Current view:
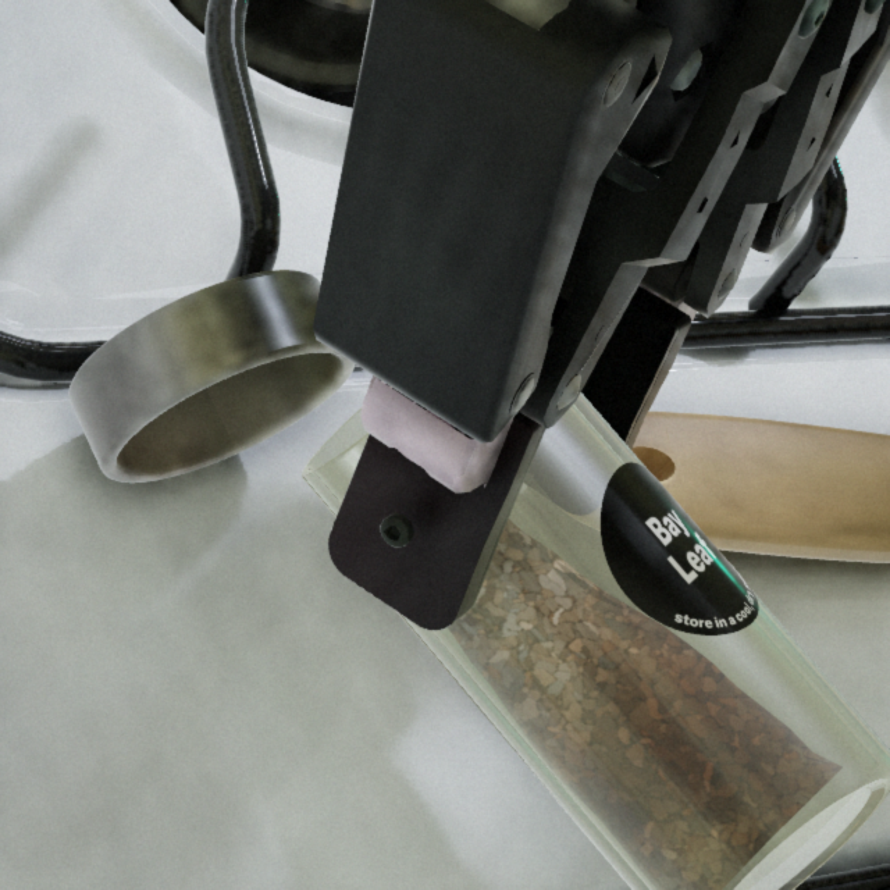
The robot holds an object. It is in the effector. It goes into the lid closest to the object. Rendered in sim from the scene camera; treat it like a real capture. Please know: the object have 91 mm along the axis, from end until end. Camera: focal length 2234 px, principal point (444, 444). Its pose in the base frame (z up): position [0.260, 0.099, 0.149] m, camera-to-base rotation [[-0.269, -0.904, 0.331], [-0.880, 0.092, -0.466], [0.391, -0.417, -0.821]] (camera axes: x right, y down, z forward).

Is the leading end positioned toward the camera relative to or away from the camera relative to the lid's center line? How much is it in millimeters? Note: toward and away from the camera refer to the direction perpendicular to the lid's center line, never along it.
Toward, 11.1 mm

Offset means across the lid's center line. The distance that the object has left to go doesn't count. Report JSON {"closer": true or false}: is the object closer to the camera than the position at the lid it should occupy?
{"closer": true}

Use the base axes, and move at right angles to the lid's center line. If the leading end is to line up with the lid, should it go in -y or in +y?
+y

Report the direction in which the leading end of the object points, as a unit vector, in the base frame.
[0.88, 0.47, 0.00]

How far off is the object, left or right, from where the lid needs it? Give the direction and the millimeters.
24.2 mm right

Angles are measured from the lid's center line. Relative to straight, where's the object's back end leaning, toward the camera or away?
It's leaning away from the camera.

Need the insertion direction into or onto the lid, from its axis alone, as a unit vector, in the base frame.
[0.98, 0.20, 0.00]

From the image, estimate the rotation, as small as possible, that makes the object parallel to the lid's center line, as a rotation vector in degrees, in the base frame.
[0, 0, -16]

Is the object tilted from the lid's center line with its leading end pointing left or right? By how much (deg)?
Left, 14 deg

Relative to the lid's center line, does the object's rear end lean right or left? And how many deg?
Right, 14 deg

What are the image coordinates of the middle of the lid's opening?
(231, 417)

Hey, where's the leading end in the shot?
(396, 394)

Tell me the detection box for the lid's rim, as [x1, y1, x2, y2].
[117, 354, 342, 477]

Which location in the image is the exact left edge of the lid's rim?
(119, 471)

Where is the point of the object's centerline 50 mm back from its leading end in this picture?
(614, 647)

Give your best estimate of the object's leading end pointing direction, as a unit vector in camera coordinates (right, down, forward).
[-0.65, -0.76, 0.07]

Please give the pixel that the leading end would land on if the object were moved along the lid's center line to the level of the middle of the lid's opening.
(364, 329)

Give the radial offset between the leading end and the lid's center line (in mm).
26.6 mm
